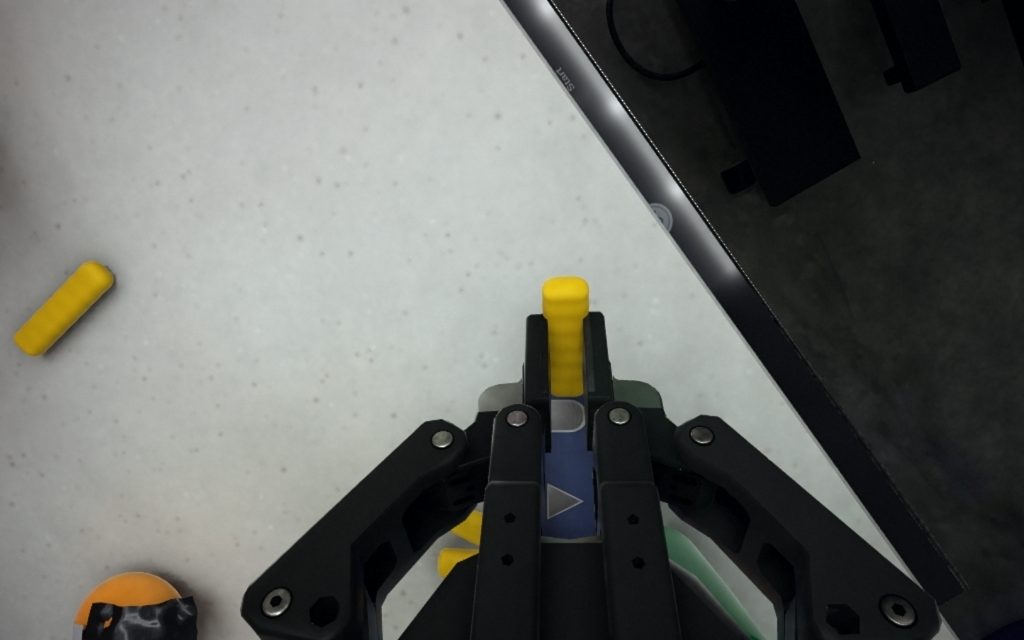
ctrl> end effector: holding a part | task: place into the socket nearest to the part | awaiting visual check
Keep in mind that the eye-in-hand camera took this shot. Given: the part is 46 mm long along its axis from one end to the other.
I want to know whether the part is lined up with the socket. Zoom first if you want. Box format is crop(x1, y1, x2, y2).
crop(450, 240, 660, 450)
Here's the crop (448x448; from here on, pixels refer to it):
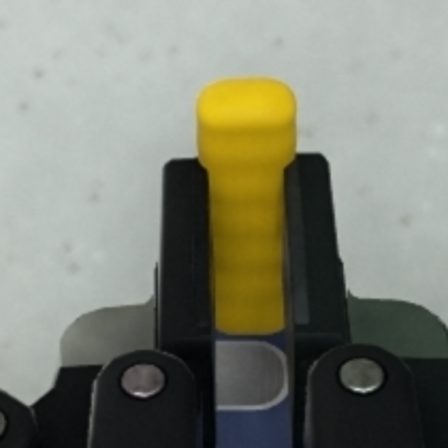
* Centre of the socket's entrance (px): (230, 374)
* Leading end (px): (249, 321)
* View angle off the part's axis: 43 degrees
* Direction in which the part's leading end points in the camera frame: [0.07, 0.76, 0.65]
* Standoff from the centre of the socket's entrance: 10.1 mm
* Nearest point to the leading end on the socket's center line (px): (230, 331)
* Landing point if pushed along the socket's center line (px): (249, 364)

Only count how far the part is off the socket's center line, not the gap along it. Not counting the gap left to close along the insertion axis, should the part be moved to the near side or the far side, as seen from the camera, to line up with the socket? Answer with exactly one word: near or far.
near

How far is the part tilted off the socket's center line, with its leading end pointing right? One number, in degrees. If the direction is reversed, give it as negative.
1
